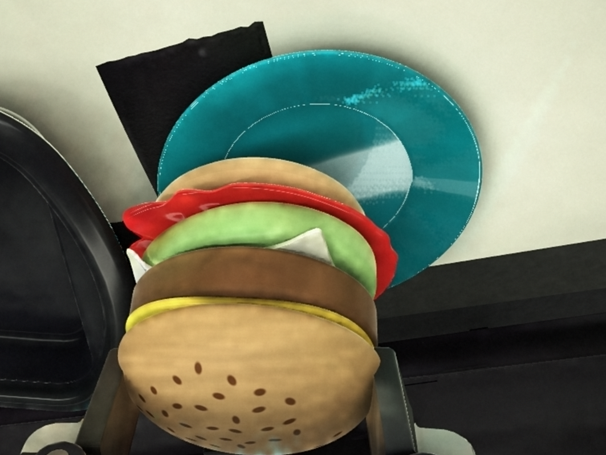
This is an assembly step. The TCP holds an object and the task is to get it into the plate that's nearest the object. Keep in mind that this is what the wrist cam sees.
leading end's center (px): (258, 218)
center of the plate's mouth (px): (314, 199)
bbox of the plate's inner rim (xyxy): [167, 60, 470, 296]
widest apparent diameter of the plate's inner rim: 304 px
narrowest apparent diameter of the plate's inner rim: 233 px
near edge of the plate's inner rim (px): (323, 60)
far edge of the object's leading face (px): (260, 269)
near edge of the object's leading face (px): (255, 153)
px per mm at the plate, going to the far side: 2.4
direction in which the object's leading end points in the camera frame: [0.09, -0.88, 0.47]
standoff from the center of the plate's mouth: 12.0 mm
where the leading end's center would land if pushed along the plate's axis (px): (259, 193)
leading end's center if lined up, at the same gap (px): (314, 225)
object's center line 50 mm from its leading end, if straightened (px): (249, 353)
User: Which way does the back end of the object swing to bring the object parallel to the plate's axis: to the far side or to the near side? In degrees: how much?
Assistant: near side, 12.4 degrees
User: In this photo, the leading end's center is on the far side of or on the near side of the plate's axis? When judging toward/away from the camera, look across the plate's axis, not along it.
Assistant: near side
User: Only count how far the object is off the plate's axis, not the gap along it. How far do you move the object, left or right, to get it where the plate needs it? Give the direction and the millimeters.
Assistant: 17.1 mm right
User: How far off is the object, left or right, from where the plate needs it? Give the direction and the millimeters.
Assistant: 17.1 mm left
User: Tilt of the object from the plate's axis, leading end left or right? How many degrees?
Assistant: right, 0.8 degrees
